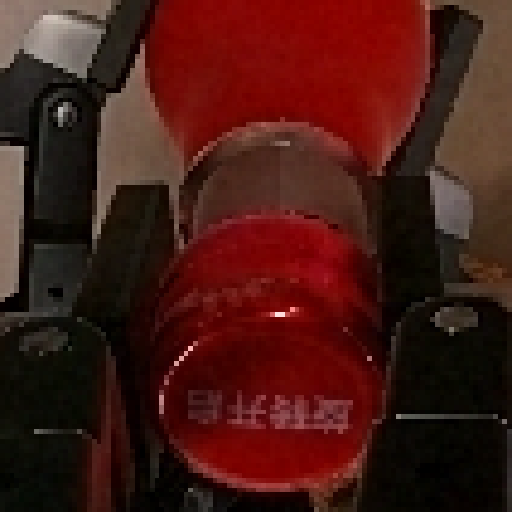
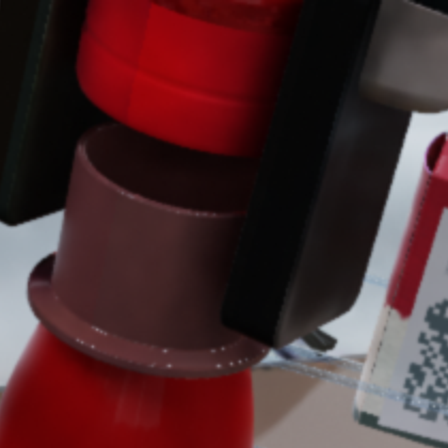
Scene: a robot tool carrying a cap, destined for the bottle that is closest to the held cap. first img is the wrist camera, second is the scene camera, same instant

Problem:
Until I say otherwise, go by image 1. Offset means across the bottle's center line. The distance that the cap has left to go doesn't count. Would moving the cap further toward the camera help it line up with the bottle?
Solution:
No
